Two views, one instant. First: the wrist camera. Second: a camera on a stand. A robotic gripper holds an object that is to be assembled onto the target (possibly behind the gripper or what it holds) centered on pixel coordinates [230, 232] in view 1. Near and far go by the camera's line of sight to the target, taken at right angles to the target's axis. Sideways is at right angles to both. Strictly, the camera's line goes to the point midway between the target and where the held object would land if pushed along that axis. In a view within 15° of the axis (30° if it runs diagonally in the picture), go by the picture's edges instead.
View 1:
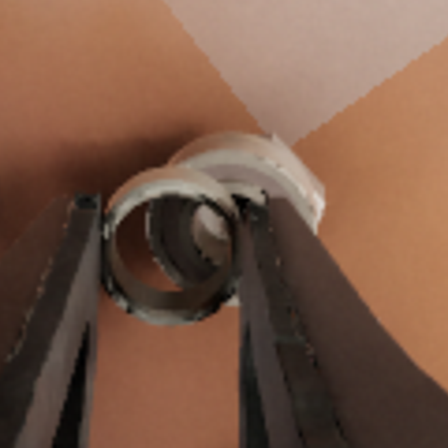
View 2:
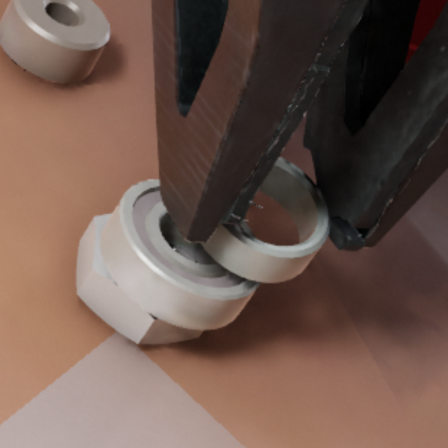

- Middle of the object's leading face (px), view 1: [172, 234]
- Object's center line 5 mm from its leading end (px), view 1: [171, 249]
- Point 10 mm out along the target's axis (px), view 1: [224, 273]
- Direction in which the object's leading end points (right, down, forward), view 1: [0.01, -0.11, 0.99]
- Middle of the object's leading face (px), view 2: [249, 230]
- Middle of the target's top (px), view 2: [194, 234]
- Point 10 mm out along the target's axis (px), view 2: [226, 183]
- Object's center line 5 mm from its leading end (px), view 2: [264, 208]
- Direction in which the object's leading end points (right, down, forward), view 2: [-0.26, 0.66, 0.70]
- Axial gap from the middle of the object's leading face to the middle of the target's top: 0.27 cm
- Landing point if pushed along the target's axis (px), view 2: [240, 243]
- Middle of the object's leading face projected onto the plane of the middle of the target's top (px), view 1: [175, 224]
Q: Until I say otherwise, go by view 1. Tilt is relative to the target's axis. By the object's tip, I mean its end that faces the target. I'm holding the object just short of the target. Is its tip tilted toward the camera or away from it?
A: Away from the camera.
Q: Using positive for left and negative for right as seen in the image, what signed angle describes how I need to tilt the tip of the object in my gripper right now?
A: -4°
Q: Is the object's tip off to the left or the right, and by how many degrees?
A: The left, 4°
